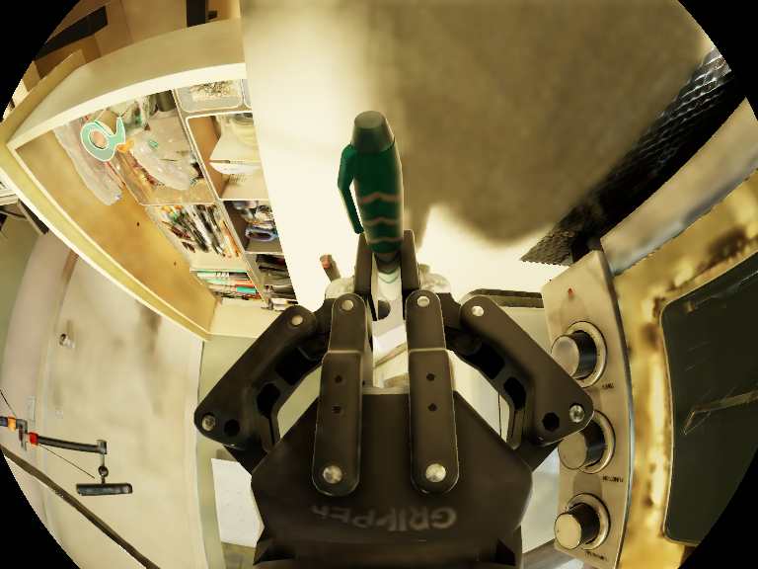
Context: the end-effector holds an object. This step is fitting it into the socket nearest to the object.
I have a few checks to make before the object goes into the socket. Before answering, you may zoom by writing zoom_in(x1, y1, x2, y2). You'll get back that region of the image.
zoom_in(350, 240, 450, 340)
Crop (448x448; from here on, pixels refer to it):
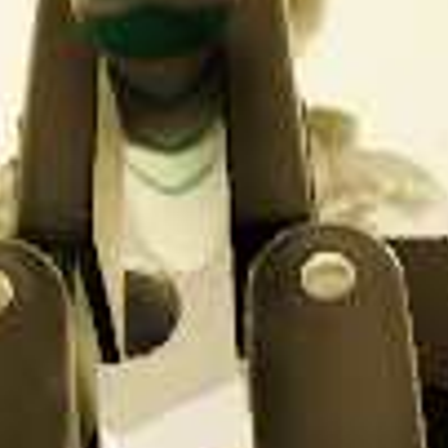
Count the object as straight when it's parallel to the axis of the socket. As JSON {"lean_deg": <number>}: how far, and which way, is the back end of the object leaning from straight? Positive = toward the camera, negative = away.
{"lean_deg": 5}
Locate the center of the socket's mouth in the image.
(127, 308)
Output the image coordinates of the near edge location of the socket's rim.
(137, 357)
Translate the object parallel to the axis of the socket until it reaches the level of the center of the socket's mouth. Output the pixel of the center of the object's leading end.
(190, 284)
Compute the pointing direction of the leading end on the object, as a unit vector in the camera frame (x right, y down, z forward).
[0.08, 0.32, 0.94]
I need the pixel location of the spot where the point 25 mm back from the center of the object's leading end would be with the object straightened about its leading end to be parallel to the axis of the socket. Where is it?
(176, 179)
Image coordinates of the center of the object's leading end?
(185, 246)
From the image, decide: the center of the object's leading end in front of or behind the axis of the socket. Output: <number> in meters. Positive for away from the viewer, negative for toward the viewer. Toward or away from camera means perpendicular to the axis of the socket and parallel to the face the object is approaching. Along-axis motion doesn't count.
0.0018
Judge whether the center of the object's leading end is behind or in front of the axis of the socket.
Behind
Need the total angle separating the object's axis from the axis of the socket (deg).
5
